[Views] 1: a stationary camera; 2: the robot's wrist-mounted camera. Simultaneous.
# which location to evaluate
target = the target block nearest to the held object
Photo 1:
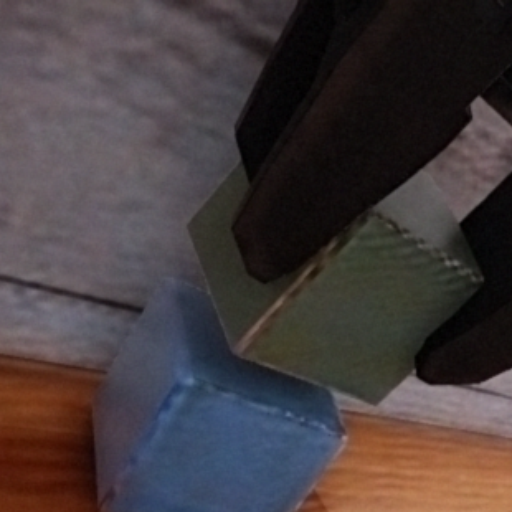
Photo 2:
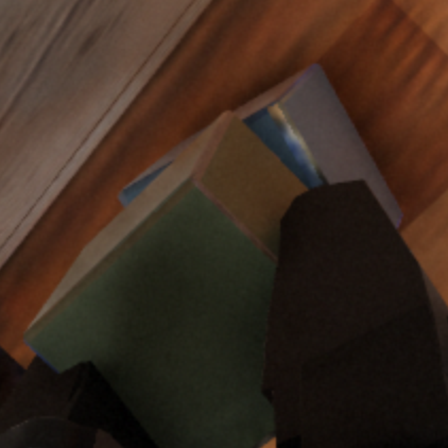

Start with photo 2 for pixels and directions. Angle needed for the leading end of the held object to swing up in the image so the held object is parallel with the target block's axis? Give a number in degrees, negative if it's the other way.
0
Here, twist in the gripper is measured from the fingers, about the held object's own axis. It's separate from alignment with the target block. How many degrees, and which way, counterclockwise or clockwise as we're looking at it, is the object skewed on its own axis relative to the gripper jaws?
12 degrees counterclockwise
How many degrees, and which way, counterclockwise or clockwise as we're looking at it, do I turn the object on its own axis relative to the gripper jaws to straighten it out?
12 degrees clockwise
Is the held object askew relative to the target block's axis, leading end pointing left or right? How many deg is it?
8° left
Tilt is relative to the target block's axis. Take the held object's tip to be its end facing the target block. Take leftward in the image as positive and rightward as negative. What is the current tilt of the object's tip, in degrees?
8°
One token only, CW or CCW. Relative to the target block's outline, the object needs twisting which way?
CW
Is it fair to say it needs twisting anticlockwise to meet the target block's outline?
No
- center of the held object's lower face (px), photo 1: (282, 319)
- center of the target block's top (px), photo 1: (259, 354)
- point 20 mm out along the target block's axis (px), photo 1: (322, 259)
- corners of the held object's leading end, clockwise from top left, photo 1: (181, 222), (321, 290), (376, 409), (232, 357)
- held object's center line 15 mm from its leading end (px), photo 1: (342, 256)
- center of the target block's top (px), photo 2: (243, 237)
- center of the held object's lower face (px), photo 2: (228, 254)
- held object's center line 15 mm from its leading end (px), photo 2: (213, 298)
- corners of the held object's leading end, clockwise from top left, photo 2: (82, 247), (230, 105), (379, 261), (227, 384)
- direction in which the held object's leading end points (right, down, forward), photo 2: [0.13, -0.45, 0.88]
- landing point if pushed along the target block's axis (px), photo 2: (242, 236)
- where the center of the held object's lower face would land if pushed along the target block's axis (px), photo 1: (259, 354)
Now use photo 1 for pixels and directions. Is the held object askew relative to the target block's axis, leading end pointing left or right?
left
